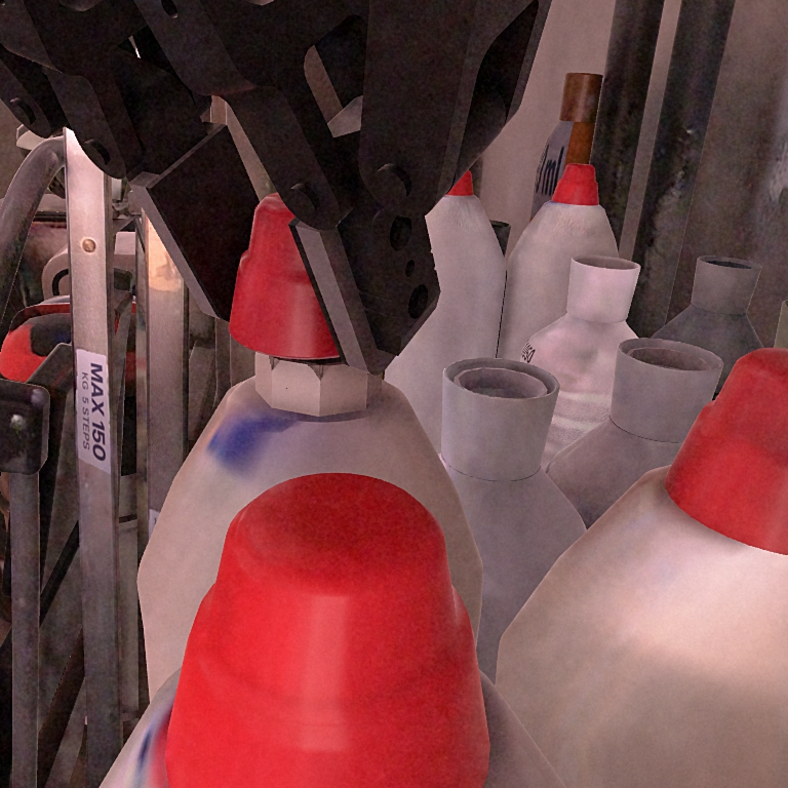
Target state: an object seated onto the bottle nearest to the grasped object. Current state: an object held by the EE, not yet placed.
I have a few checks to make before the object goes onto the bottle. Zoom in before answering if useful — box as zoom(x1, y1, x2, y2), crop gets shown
zoom(120, 190, 380, 450)
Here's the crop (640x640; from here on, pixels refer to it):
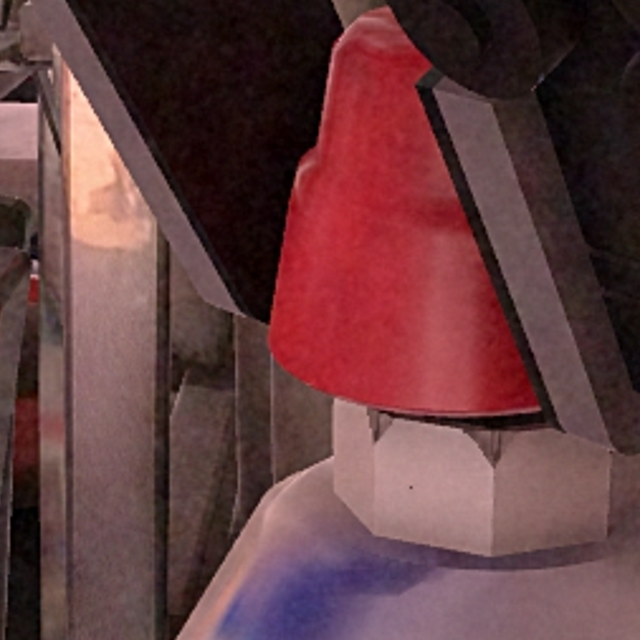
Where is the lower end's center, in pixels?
(470, 340)
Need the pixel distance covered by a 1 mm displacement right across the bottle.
11.0
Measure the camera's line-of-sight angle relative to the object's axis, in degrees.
68 degrees
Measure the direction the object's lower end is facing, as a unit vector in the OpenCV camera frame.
[-0.03, 0.89, 0.45]
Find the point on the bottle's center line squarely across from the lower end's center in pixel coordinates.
(494, 331)
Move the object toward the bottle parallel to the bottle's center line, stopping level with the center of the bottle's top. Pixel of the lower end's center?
(468, 389)
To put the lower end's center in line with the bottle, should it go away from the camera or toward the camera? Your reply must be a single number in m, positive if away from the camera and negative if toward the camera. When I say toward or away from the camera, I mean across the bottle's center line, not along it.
+0.0031
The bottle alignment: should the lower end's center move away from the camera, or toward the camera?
Away
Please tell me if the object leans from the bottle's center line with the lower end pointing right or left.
Right
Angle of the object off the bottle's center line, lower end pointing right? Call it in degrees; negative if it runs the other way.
+3
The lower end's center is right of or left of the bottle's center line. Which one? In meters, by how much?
Left, 0.0022 m
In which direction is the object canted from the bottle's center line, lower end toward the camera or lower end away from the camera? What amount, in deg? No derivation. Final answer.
Away, 4 degrees
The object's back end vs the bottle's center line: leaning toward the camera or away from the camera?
Toward
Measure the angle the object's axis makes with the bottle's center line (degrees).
5 degrees
